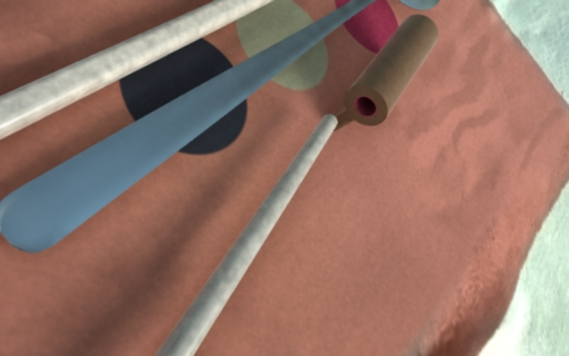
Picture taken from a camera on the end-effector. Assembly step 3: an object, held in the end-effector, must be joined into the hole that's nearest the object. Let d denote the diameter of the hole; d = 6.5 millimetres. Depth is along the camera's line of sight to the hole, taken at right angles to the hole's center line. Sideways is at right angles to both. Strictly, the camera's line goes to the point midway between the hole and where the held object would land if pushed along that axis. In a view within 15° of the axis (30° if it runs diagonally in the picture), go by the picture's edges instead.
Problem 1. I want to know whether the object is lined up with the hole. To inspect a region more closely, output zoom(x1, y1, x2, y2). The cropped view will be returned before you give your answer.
zoom(260, 40, 390, 170)
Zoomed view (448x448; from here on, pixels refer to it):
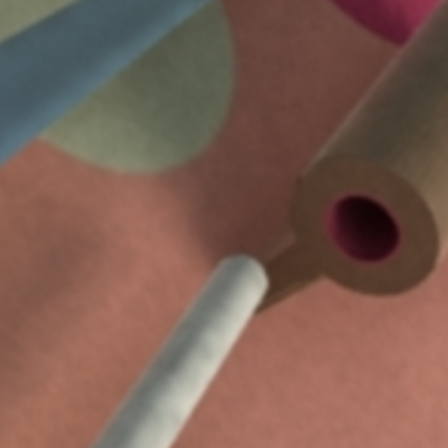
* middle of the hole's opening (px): (362,229)
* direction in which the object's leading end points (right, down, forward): [0.45, -0.66, 0.60]
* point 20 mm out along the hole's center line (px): (264,365)
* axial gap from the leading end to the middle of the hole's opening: 7.5 mm
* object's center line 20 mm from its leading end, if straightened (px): (137,412)
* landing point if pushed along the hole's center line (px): (283,225)

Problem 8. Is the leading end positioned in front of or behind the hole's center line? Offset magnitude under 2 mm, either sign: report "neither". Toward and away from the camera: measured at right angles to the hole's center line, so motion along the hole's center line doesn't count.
behind

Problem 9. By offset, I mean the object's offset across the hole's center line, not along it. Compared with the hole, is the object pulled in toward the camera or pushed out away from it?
Pushed out

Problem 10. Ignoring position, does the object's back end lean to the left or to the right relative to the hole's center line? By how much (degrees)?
right, 3°

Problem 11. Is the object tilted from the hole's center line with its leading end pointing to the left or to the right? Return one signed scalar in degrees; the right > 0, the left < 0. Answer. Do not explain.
-3

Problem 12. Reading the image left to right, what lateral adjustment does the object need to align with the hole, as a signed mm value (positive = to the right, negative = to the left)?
+5.8 mm

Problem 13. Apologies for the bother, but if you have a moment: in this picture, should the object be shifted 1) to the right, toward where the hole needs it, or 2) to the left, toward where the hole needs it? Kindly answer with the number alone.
1
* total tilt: 3°
